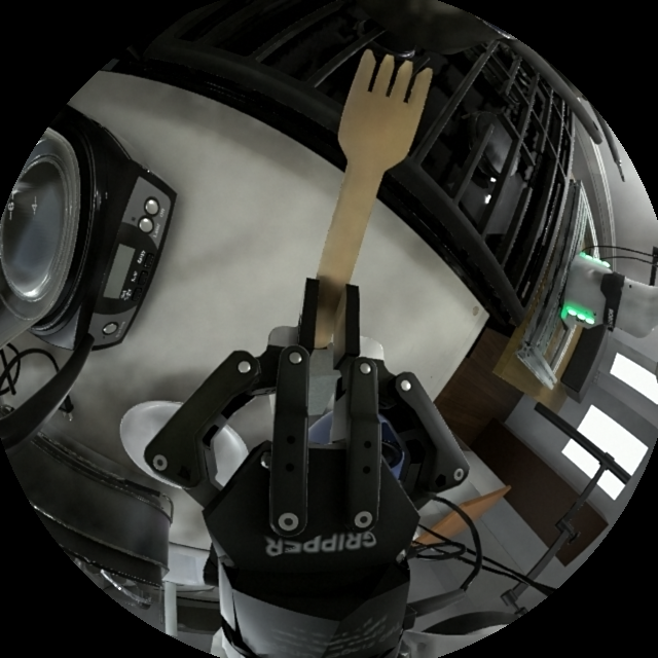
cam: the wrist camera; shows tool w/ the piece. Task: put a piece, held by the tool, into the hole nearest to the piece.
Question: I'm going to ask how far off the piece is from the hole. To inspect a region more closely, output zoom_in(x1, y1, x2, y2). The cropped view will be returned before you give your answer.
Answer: zoom_in(270, 250, 380, 360)
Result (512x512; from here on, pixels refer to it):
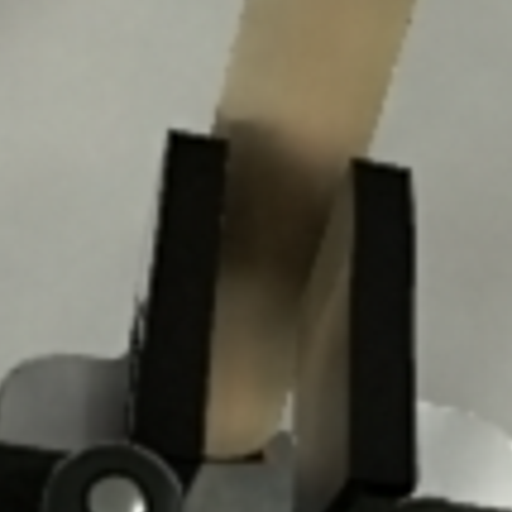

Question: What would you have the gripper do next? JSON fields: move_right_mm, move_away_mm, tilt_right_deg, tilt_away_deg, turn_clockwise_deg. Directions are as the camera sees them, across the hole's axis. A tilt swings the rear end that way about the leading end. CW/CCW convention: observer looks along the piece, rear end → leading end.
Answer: {"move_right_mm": 0.0, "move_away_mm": -0.2, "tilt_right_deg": 1, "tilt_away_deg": 1, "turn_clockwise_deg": -20}

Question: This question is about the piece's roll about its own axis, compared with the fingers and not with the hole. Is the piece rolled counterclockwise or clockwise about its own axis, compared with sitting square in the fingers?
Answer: clockwise
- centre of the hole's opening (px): (201, 455)
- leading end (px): (202, 451)
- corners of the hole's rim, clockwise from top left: (135, 447), (262, 448), (266, 462), (137, 462)
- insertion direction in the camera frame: [-0.24, 0.70, 0.67]
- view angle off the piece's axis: 41.8 degrees
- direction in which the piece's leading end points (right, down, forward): [-0.23, 0.69, 0.68]

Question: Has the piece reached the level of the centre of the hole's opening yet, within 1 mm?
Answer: yes
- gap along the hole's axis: 0.7 mm
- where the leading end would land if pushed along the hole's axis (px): (201, 454)
